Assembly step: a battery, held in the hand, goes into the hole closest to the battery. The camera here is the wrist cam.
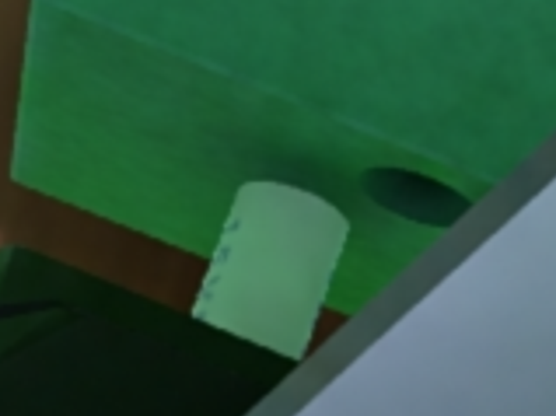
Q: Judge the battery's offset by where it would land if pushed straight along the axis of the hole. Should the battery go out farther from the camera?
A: No
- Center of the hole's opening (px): (417, 198)
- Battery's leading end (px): (295, 204)
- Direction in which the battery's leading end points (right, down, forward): [0.33, -0.89, 0.31]
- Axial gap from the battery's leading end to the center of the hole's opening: 2.7 mm
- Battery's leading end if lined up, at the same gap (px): (407, 225)
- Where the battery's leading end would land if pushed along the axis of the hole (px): (305, 178)
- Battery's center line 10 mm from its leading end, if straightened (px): (256, 305)
